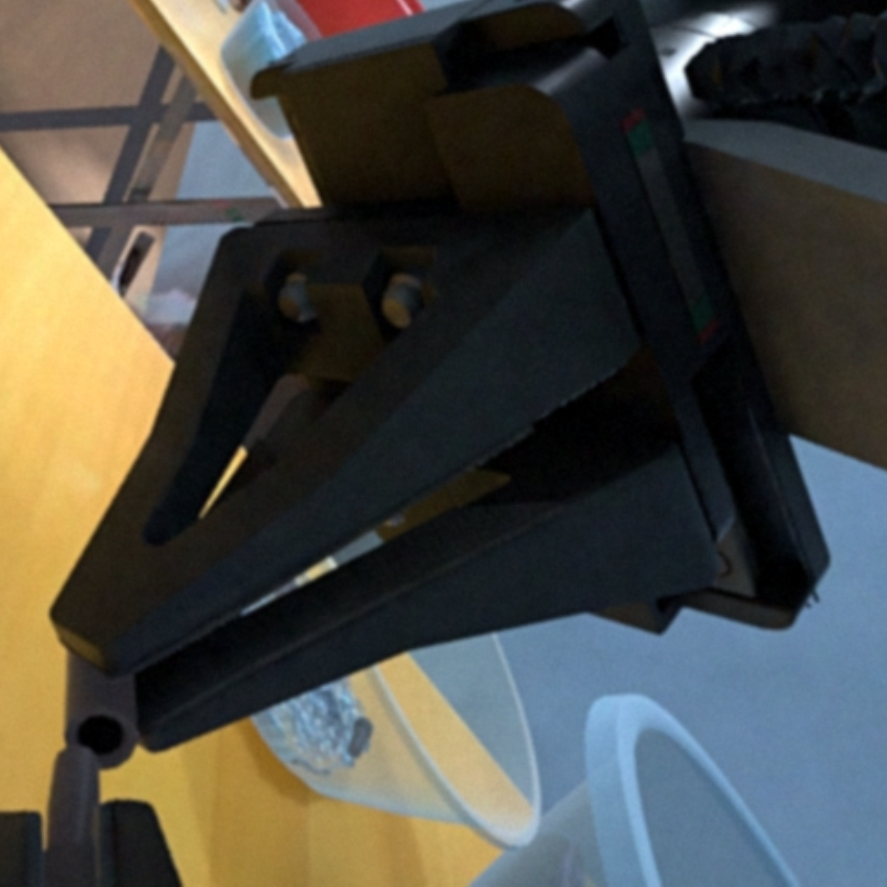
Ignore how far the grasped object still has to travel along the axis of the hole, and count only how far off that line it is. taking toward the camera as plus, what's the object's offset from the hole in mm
+8.9 mm
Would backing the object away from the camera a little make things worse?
No
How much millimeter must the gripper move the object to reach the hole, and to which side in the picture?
2.5 mm to the right
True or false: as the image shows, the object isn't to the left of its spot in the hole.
False
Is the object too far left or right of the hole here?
left
